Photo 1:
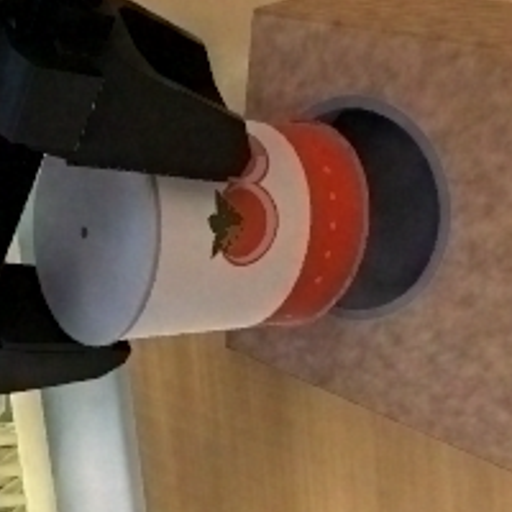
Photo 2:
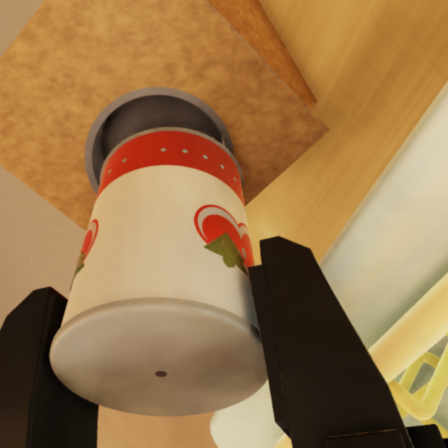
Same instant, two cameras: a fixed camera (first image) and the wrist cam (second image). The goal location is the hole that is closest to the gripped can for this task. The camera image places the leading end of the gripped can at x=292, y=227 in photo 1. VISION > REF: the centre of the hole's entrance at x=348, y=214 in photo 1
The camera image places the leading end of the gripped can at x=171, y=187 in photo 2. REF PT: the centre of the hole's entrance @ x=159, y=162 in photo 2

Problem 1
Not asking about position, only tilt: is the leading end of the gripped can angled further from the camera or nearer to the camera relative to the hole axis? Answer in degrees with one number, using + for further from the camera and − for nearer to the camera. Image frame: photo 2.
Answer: -17
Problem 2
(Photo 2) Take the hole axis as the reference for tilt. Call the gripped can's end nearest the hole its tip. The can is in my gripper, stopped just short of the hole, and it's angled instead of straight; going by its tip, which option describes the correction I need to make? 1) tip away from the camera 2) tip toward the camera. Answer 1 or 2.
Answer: 1
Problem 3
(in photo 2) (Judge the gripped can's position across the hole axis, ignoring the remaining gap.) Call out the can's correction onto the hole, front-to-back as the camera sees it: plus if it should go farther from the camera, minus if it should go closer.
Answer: -3.3 mm
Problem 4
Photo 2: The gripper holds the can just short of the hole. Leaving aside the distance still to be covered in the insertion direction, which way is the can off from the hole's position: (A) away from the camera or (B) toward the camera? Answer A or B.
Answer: A
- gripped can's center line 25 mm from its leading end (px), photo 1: x=211, y=229
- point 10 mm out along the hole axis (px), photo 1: x=322, y=227
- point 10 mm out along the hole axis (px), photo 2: x=157, y=172
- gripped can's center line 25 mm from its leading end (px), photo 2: x=168, y=246
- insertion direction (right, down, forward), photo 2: [0.00, -0.36, 0.93]
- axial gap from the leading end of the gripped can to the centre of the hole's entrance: 13.7 mm
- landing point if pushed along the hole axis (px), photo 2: x=172, y=172
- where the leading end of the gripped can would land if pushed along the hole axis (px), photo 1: x=327, y=210
